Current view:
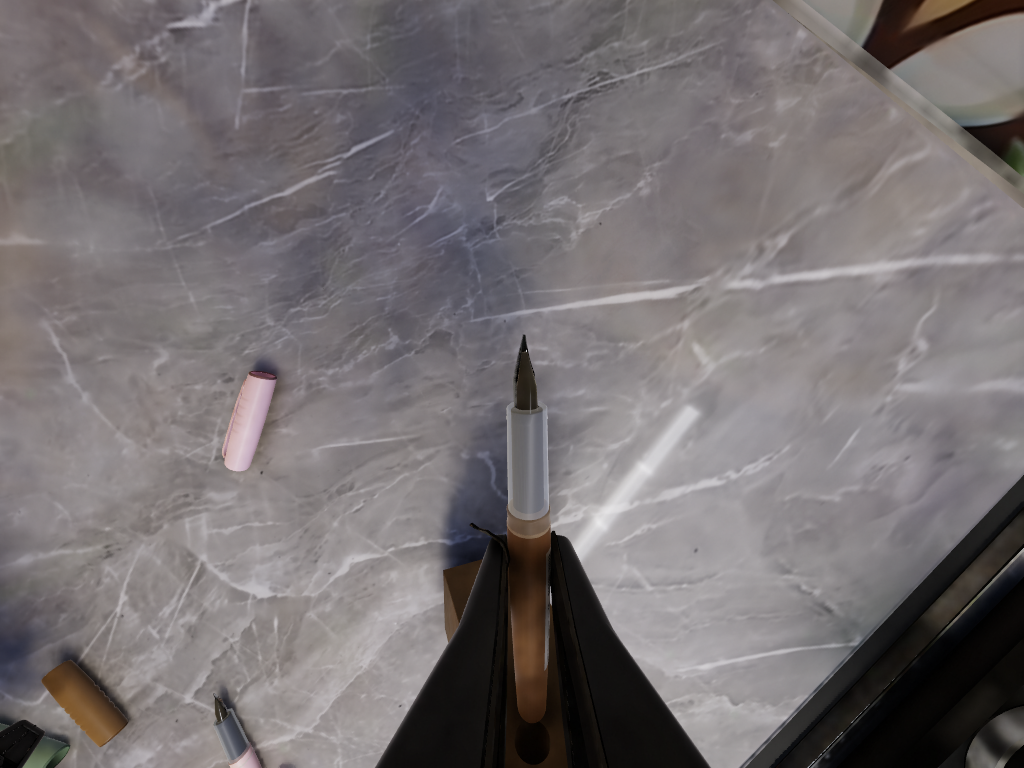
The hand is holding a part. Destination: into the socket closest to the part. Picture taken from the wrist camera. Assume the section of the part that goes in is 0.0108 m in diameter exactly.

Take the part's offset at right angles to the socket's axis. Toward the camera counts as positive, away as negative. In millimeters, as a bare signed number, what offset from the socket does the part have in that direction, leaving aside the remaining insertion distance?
-7
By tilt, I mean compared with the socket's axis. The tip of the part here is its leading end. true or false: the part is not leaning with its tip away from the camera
false
